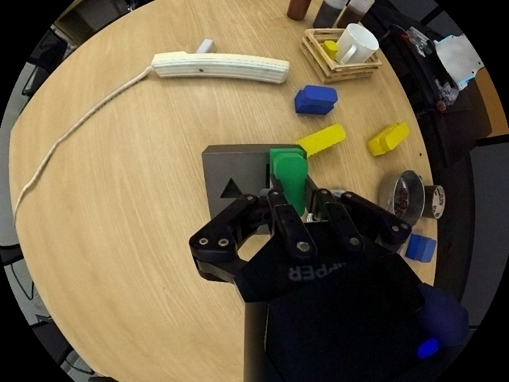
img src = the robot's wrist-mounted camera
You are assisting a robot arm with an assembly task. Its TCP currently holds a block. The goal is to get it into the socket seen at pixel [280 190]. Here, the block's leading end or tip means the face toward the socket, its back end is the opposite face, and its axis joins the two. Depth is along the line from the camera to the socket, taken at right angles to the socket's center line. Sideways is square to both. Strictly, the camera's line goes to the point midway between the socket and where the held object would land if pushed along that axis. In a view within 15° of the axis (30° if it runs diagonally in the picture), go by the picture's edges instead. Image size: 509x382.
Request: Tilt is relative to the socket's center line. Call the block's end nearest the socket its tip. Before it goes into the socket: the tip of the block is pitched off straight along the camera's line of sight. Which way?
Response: Away from the lens
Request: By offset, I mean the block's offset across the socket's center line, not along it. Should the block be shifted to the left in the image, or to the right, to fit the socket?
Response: It should be shifted to the left.
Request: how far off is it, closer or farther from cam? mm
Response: closer, 18 mm
